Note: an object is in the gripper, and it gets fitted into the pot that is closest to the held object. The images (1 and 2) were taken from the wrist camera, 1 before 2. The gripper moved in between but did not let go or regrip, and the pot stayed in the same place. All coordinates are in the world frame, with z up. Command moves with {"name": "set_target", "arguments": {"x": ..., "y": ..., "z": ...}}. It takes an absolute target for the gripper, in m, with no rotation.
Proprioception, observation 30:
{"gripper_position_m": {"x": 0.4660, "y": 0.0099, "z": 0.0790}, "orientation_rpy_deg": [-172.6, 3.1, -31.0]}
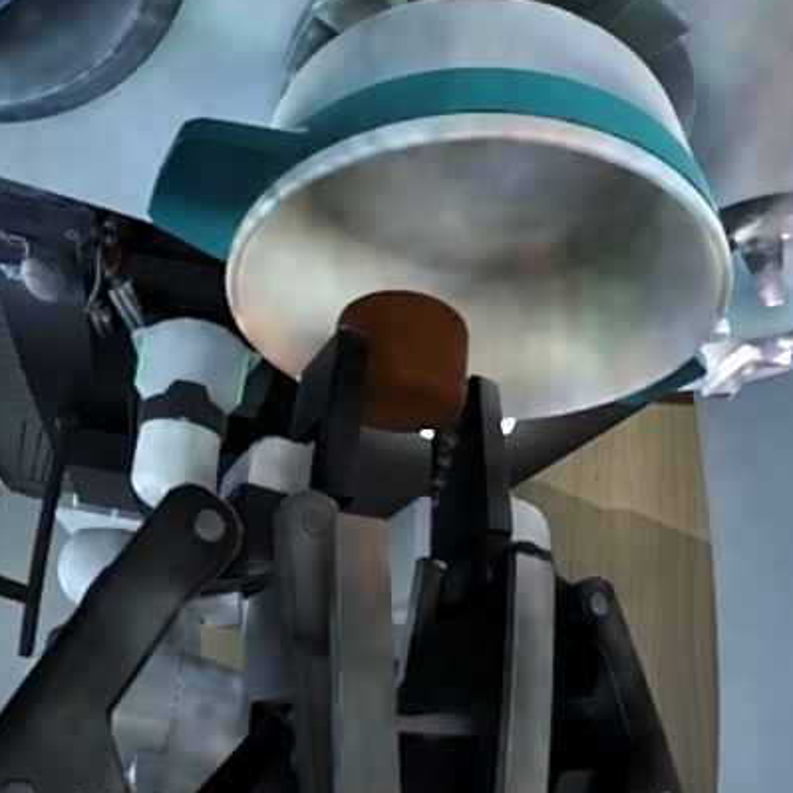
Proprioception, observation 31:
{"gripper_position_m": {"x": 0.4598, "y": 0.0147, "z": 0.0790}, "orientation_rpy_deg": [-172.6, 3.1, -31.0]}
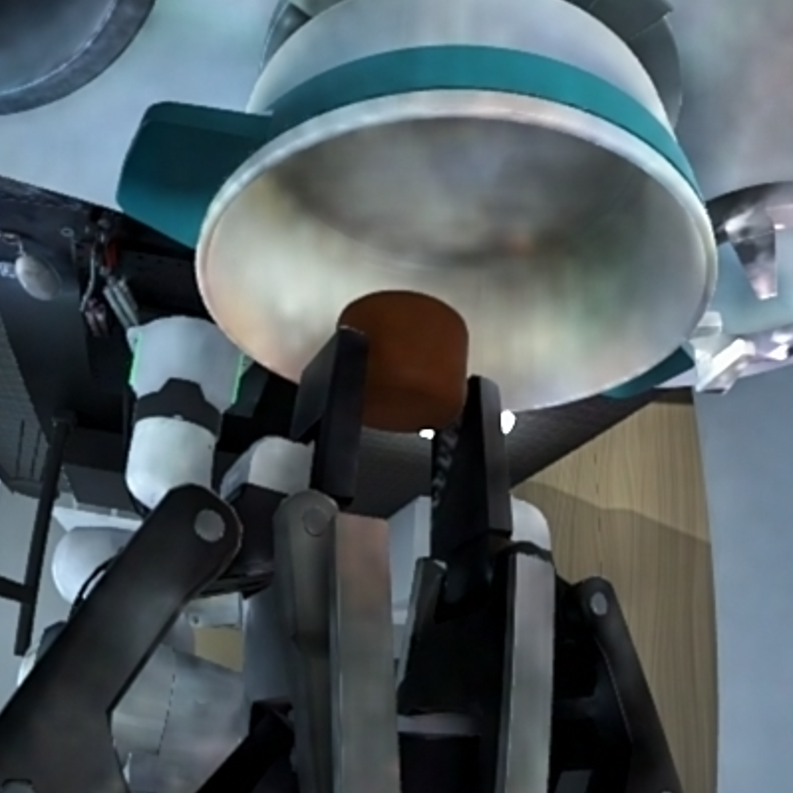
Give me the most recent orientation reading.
[-172.6, 3.1, -31.0]
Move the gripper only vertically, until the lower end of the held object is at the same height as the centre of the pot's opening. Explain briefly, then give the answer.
Now at {"x": 0.4598, "y": 0.0147, "z": 0.0790}
Move by {"x": 0.0000, "y": 0.0000, "z": -0.0032}
x: 0.4598 + 0.0000 = 0.4598
y: 0.0147 + 0.0000 = 0.0147
z: 0.0790 - 0.0032 = 0.0758
So: {"name": "set_target", "arguments": {"x": 0.4598, "y": 0.0147, "z": 0.0758}}
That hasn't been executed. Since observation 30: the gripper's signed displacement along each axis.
{"x": -0.0062, "y": 0.0048, "z": 0.0000}
